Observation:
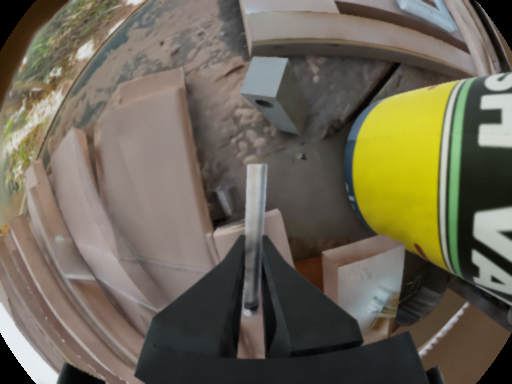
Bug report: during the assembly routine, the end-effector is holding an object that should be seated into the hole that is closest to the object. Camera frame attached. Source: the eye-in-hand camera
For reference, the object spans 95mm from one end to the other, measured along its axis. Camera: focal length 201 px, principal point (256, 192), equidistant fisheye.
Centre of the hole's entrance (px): (264, 104)
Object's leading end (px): (257, 163)
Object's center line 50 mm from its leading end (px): (253, 252)
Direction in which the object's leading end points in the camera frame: [0.04, -0.99, -0.11]
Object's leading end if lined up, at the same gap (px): (246, 160)
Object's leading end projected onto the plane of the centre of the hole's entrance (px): (276, 100)
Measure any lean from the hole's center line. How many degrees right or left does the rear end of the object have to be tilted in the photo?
15° left.
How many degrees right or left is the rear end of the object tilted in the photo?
15° right.
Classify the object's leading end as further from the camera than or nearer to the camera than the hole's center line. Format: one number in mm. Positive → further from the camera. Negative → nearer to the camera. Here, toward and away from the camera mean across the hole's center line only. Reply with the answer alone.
-12
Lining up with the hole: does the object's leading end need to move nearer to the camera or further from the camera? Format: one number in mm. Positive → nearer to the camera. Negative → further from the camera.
-12
